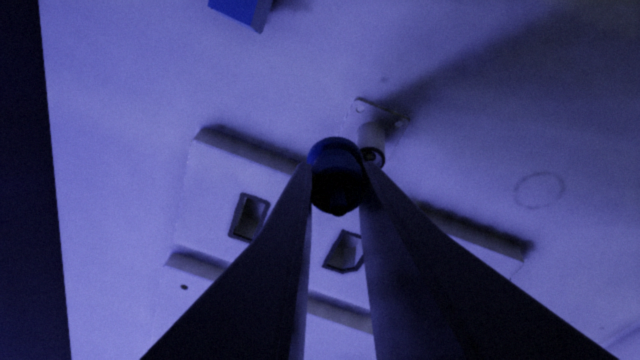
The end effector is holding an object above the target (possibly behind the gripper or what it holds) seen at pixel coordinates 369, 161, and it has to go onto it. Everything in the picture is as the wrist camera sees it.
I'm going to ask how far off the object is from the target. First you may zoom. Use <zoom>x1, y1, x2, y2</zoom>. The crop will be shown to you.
<zoom>250, 70, 420, 240</zoom>
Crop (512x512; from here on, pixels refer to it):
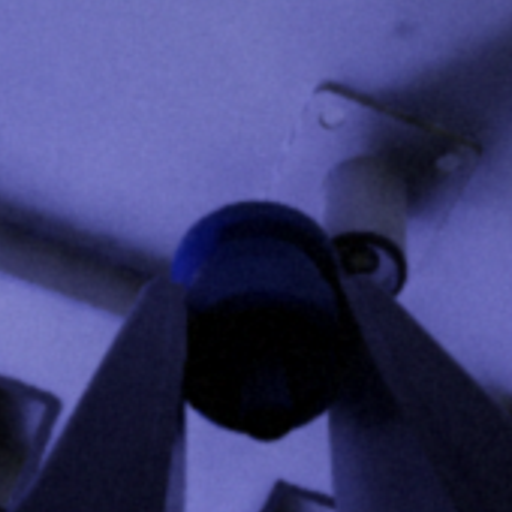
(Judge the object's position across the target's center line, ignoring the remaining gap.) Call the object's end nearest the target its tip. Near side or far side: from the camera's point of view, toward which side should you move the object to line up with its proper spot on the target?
Far side
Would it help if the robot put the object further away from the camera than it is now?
Yes
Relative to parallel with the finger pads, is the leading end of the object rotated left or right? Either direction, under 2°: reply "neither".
neither
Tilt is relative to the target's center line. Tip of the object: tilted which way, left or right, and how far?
9° to the left
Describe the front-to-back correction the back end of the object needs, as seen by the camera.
Leaning away from the camera
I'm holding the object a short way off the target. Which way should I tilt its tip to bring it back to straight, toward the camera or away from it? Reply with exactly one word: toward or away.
toward
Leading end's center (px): (254, 273)
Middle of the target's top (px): (359, 274)
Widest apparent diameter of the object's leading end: 168 px
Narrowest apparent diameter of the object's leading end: 145 px
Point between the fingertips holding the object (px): (250, 307)
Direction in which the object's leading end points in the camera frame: [-0.03, -0.54, 0.84]
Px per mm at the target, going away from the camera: 9.4
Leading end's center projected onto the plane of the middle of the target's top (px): (258, 252)
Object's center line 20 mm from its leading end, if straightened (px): (227, 420)
